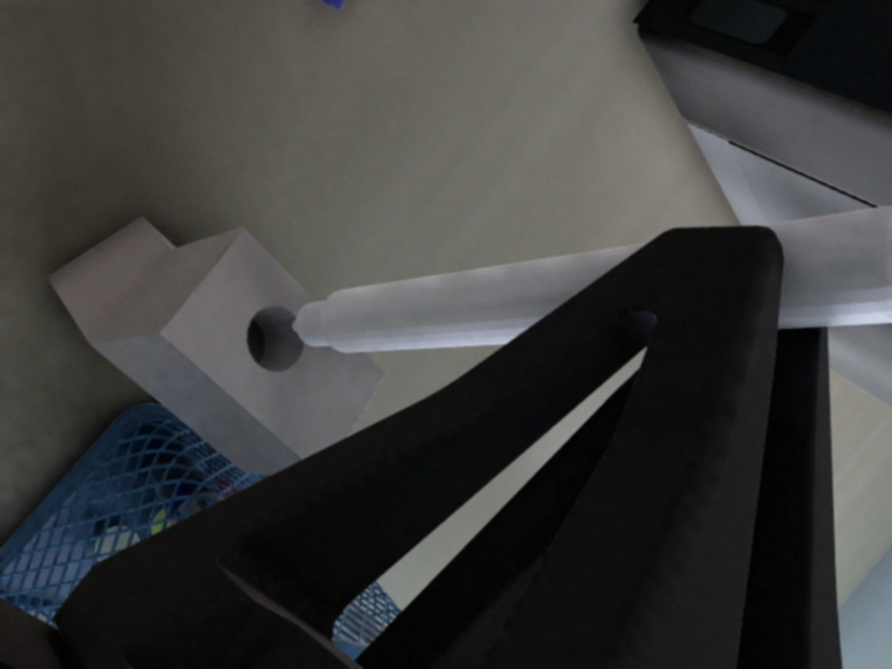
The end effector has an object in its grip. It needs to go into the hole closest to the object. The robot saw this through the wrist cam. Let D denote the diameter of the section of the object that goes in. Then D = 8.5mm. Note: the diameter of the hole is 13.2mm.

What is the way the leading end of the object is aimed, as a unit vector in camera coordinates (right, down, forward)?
[-0.67, 0.05, 0.75]
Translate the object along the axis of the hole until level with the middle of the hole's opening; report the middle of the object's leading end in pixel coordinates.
(290, 327)
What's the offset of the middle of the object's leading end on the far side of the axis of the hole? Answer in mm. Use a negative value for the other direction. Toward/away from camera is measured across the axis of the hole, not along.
3.7
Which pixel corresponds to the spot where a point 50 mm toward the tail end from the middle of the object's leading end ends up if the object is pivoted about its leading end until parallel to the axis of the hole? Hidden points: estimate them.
(471, 301)
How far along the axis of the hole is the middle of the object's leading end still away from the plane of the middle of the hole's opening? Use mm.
1.8 mm
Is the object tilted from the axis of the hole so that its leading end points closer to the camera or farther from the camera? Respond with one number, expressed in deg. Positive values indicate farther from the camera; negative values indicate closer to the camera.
2.4
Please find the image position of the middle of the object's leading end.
(295, 326)
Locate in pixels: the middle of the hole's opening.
(276, 338)
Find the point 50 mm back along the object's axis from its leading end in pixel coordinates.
(463, 308)
